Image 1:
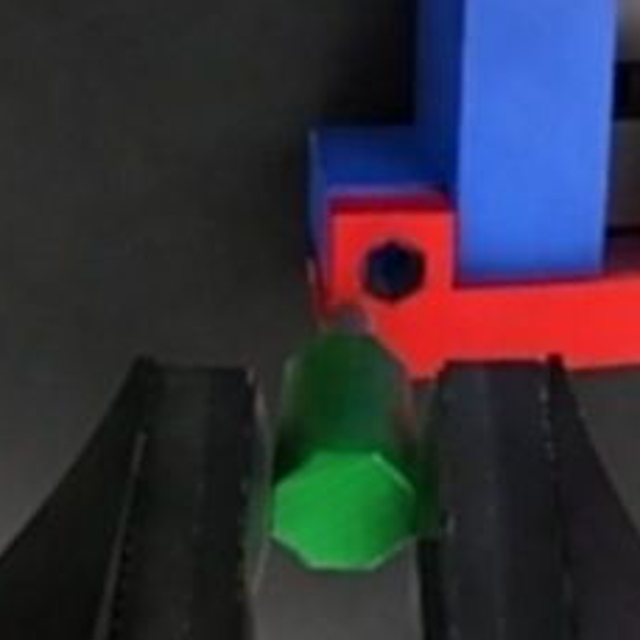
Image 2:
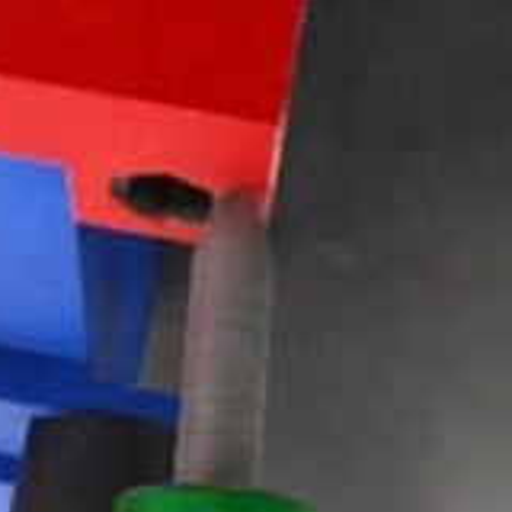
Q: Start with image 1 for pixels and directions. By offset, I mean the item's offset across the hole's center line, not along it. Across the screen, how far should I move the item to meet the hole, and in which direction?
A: 6.9 mm to the right
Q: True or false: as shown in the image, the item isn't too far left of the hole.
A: False
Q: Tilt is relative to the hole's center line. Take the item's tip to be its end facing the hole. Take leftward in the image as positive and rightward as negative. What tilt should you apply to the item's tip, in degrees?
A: 6°
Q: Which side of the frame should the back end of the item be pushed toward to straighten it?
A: Right
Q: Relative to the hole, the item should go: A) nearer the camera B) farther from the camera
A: A
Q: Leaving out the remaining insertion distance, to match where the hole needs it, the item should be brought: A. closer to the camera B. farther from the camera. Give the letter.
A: A
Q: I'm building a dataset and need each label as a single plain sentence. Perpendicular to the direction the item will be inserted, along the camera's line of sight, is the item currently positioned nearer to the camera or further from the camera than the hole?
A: It is positioned further from the camera.
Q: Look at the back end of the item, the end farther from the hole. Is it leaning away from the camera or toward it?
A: Toward it
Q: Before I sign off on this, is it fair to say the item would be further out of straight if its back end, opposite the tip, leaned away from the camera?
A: No
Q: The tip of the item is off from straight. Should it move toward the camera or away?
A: toward
